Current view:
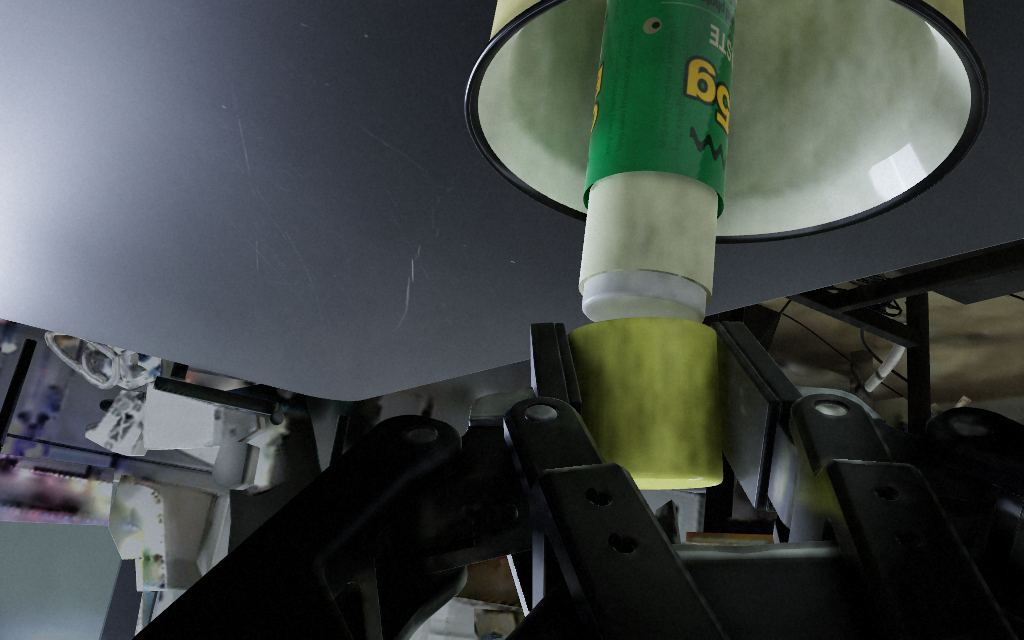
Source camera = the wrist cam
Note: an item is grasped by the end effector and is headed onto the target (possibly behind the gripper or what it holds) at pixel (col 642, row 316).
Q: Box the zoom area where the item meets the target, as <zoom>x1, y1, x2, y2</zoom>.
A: <zoom>490, 250, 800, 560</zoom>
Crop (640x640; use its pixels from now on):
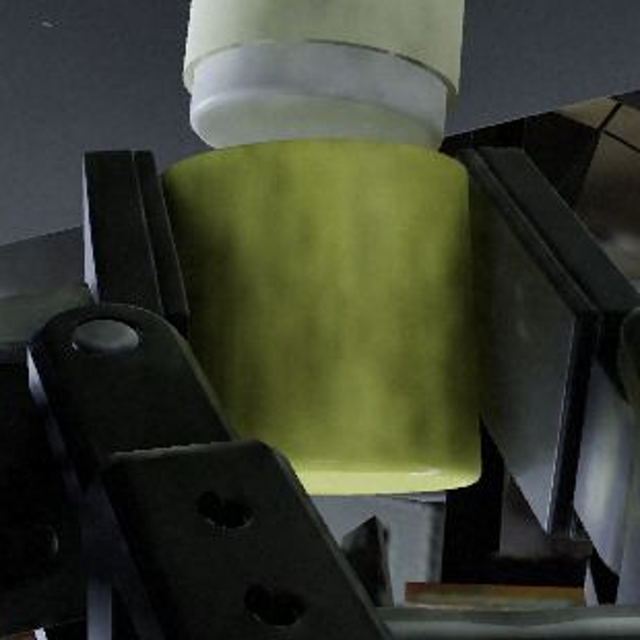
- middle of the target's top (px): (313, 138)
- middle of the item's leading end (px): (310, 179)
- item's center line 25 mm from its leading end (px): (318, 433)
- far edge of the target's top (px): (310, 176)
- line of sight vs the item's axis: 76°
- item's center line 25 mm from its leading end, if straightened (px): (286, 429)
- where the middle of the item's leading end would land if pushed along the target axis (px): (313, 146)

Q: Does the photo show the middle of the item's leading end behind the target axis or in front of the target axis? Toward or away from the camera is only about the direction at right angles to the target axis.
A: behind

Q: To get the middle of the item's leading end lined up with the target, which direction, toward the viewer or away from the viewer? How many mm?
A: toward, 2 mm

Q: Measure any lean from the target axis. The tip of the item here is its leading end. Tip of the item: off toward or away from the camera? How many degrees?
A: Toward, 3°

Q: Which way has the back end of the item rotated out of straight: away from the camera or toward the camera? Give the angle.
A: Away from the camera, 3°
